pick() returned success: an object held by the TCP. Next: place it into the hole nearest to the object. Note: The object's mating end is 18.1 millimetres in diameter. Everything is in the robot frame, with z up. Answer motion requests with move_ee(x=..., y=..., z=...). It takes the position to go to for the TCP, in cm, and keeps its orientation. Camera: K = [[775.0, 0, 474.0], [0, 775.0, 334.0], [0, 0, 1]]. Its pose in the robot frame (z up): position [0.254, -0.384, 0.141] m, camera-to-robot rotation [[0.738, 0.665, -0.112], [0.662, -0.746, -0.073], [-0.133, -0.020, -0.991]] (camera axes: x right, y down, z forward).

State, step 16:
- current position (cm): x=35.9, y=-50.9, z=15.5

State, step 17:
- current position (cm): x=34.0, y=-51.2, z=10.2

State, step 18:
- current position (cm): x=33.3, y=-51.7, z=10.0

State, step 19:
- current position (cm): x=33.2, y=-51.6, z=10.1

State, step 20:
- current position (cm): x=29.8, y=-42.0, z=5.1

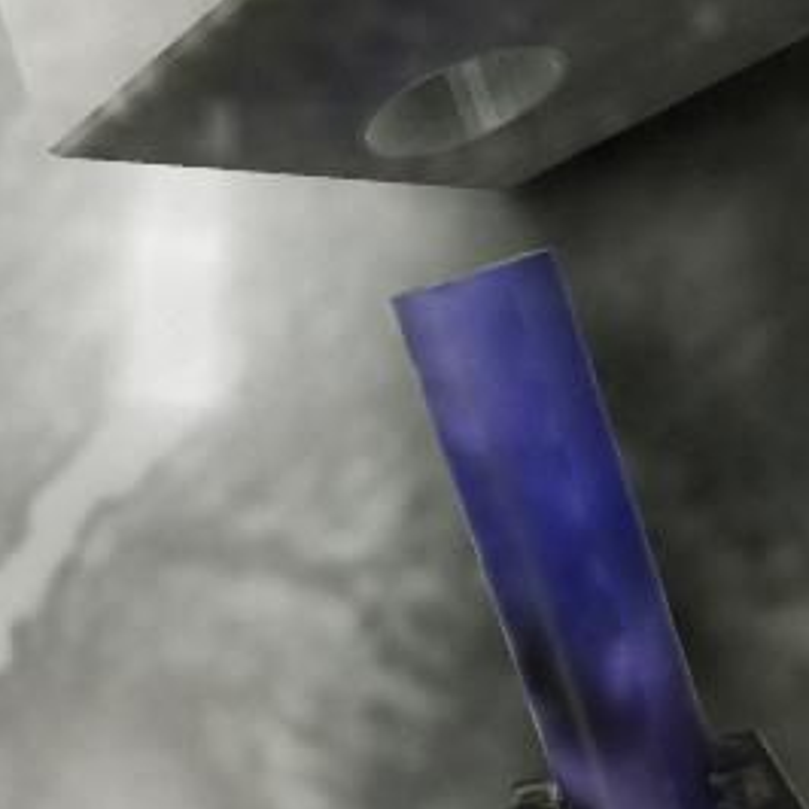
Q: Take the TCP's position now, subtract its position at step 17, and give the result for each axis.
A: x=-4.2, y=9.2, z=-5.1
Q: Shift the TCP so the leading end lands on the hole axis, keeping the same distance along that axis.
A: move_ee(x=30.0, y=-41.6, z=5.2)
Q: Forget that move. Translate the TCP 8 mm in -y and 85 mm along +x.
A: move_ee(x=38.3, y=-42.8, z=5.1)
